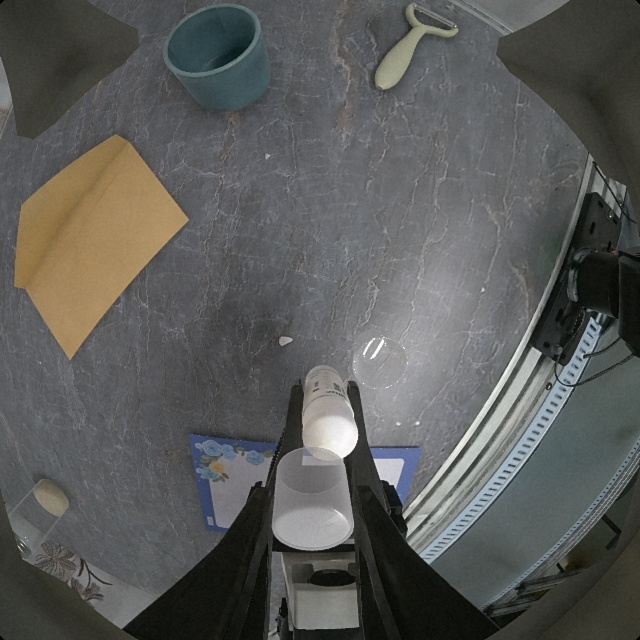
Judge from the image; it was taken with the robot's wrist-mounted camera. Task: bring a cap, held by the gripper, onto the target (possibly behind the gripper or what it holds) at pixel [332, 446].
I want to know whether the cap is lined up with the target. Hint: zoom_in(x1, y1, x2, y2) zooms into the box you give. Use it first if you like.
zoom_in(210, 380, 390, 560)
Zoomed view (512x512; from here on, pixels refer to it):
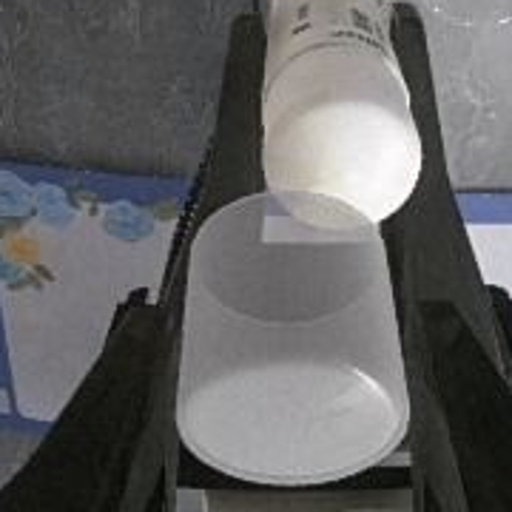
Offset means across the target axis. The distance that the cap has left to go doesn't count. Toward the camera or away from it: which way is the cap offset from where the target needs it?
Away
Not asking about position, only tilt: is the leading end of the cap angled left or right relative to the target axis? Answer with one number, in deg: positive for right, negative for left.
-1
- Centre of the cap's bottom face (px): (288, 262)
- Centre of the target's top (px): (347, 190)
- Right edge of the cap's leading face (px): (385, 256)
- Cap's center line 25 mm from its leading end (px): (292, 411)
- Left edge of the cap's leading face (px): (190, 265)
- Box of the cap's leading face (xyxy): [190, 189, 385, 325]
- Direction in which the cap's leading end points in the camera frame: [-0.04, -0.27, 0.96]
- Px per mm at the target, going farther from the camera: 5.4
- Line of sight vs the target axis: 38 degrees
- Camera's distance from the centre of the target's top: 12.9 cm
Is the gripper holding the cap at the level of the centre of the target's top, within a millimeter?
No
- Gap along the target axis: 13.8 mm
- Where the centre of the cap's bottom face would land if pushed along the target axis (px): (287, 199)
